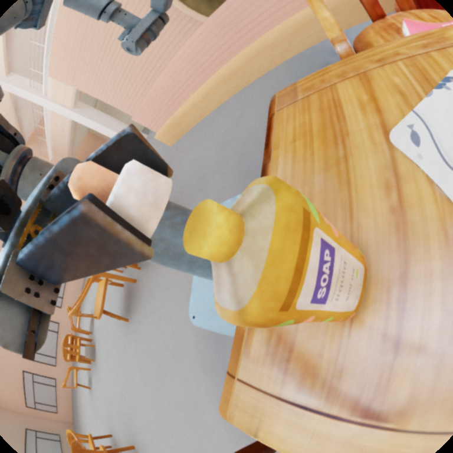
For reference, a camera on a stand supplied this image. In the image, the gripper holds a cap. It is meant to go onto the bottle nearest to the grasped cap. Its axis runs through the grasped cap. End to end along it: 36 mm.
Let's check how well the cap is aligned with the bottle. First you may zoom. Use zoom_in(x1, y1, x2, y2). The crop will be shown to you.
zoom_in(0, 90, 230, 320)
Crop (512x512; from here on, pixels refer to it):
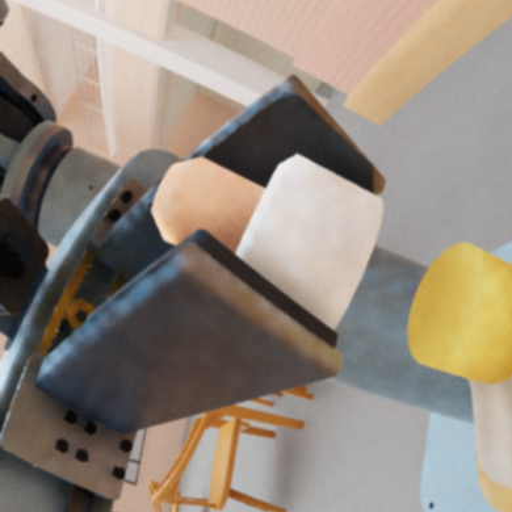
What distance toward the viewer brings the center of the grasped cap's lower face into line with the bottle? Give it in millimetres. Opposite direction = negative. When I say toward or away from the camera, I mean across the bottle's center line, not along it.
4.9
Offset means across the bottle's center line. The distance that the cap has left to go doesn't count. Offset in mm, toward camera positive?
-4.9 mm
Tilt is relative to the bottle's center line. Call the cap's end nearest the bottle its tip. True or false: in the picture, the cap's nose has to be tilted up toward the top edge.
True
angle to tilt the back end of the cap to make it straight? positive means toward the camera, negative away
+5°
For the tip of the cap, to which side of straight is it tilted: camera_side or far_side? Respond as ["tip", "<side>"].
["tip", "camera_side"]
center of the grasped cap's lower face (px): [340, 273]
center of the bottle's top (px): [442, 302]
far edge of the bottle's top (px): [415, 292]
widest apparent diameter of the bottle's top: 131 px
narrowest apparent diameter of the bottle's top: 64 px
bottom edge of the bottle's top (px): [418, 363]
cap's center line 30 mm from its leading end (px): [193, 203]
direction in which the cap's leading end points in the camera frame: [0.76, 0.38, 0.52]
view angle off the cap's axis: 78°
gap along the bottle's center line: 19.4 mm
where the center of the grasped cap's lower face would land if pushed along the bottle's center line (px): [427, 308]
